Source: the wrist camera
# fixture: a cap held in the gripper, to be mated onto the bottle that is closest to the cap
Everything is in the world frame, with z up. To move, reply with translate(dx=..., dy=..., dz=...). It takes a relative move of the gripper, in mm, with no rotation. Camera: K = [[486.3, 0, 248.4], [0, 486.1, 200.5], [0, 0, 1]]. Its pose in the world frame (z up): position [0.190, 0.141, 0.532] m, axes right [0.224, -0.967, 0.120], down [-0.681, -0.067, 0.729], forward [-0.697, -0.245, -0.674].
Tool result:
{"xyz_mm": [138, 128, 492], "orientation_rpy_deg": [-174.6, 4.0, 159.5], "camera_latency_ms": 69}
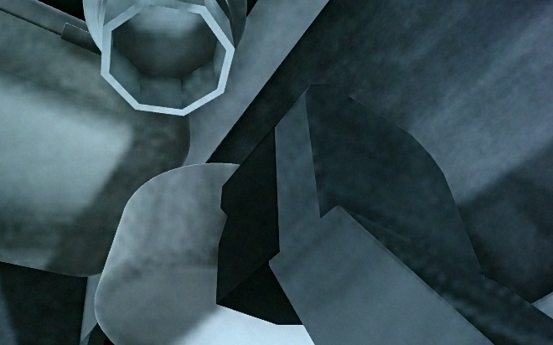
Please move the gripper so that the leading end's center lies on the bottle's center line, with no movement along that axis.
translate(dx=5, dy=9, dz=0)
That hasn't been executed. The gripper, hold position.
translate(dx=0, dy=0, dz=0)
